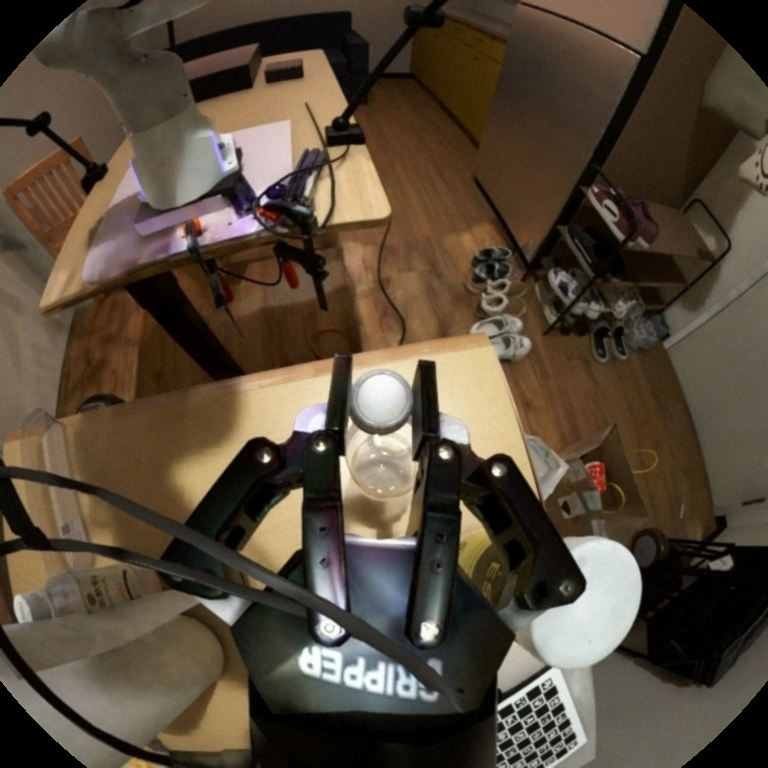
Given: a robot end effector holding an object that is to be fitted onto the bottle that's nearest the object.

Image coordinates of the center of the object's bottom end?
[380, 402]
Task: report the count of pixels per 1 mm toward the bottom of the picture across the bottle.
1.8
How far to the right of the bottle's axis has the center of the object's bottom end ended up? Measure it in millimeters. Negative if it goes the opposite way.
-10
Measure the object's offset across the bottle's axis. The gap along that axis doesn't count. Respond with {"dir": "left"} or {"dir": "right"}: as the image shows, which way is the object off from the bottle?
{"dir": "left"}
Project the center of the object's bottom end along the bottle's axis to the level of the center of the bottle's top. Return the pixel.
[377, 422]
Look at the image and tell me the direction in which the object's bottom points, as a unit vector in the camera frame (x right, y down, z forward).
[-0.07, 0.21, 0.97]
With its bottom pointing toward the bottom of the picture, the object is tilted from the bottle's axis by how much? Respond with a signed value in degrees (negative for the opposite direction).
-8.4
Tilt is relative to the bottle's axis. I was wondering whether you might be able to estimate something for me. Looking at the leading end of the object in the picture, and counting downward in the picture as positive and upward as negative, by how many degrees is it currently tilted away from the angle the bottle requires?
-8.4°
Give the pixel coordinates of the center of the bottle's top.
[396, 432]
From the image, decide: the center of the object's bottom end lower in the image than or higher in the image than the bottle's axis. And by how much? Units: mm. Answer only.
5 mm higher
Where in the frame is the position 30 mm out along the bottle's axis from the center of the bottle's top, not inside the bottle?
[401, 417]
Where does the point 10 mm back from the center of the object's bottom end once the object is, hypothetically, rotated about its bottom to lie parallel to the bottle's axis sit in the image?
[381, 395]
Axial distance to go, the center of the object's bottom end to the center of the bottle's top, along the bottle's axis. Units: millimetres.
Can't tell exactly from nearly end-on: probably 22 to 41 mm. A side view would help.
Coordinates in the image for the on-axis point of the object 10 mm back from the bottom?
[381, 399]
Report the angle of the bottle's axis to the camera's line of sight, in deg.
13.5
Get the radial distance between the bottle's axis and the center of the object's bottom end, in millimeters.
11
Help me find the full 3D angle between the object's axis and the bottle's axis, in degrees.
8.5
